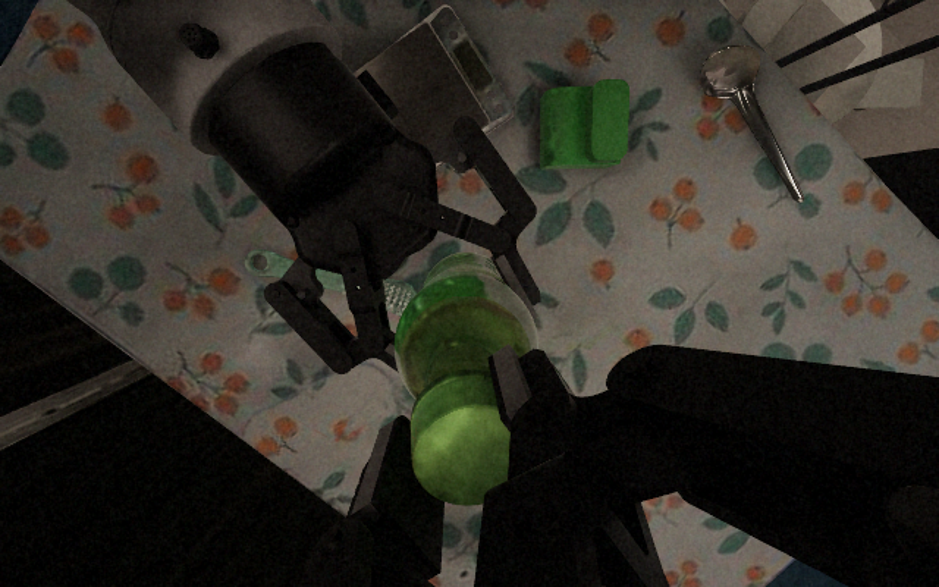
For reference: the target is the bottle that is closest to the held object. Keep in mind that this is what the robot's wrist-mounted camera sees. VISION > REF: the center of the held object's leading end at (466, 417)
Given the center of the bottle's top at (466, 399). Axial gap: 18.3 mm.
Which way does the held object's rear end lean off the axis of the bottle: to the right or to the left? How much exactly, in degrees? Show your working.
Leading end at (466, 417)
10 mm back along its center line: (471, 441)
If it were straight, that would be at (466, 435)
The difference has a component of 4.7 px to the right
At about 3.96 px/mm, that's 4.7 / 3.96 = 1.2 mm
Its rear end leans asin(1.2 / 10) = 7° that way, so its leading end points to the left
Answer: Right, 7 deg
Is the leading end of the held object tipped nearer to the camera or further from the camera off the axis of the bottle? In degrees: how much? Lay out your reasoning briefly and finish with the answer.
Leading end at (466, 417)
10 mm back along its center line: (471, 441)
If it were straight, that would be at (466, 435)
The difference has a component of 6.4 px further from the camera
At about 3.69 px/mm, that's 6.4 / 3.69 = 1.7 mm
Its rear end leans asin(1.7 / 10) = 10° that way, so its leading end points nearer to the camera
Answer: Nearer, 10 deg
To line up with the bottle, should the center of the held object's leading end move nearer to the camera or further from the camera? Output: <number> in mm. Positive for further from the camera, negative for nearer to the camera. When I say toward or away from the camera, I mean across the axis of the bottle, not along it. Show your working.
Leading end at (466, 417), bottle at (466, 399)
Gap along the axis ≈ 18.3 mm
Pushed straight on, it lands at (467, 391)
Its miss has a component of 7.8 px nearer to the camera
Scale that way ≈ 3.02 px/mm
Offset = 7.8 / 3.02 = 2.6 mm
Answer: 2.6
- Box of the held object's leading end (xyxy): [410, 368, 521, 462]
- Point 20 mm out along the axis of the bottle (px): (465, 429)
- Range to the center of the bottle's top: 14.7 cm
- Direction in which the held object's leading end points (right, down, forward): [-0.12, -0.34, 0.93]
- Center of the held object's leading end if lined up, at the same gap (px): (465, 426)
